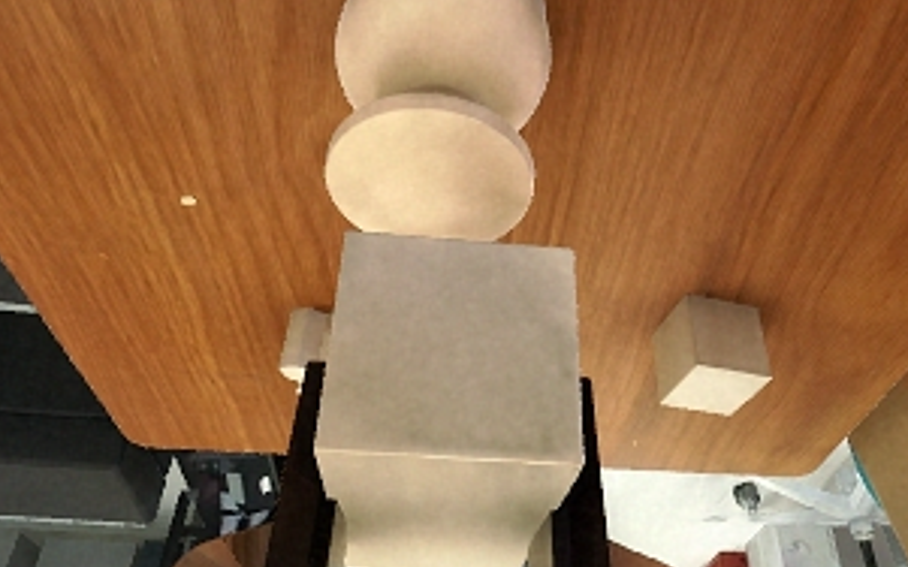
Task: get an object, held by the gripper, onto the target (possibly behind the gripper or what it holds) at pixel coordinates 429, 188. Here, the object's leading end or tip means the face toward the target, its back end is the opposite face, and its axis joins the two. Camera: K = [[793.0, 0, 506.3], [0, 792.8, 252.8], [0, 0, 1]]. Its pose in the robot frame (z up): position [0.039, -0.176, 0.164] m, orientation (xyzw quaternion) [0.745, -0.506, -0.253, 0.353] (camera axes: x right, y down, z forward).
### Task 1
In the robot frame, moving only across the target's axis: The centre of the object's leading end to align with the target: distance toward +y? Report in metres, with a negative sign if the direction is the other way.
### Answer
0.0042
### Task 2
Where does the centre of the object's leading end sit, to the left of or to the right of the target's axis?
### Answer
Right
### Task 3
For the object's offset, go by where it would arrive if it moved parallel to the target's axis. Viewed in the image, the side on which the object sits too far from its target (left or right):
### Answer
Right
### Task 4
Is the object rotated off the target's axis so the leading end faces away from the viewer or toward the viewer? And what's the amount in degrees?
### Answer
Toward, 5°
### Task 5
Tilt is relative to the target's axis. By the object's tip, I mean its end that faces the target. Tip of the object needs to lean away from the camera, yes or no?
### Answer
Yes
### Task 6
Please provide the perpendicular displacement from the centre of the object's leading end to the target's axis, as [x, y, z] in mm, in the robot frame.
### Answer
[-7.5, 4.2, 0.0]
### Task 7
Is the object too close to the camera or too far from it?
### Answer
Too close
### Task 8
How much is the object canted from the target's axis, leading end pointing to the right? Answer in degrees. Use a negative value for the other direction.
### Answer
-1
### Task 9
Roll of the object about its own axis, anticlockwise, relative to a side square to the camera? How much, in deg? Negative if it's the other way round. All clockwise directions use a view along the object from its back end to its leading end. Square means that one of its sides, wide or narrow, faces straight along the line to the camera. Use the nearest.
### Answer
-1
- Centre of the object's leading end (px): (448, 344)
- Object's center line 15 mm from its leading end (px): (442, 434)
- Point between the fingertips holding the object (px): (446, 401)
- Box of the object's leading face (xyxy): [345, 228, 574, 419]
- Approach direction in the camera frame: [0.02, -0.78, 0.62]
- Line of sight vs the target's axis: 47°
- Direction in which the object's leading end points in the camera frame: [0.02, -0.84, 0.55]
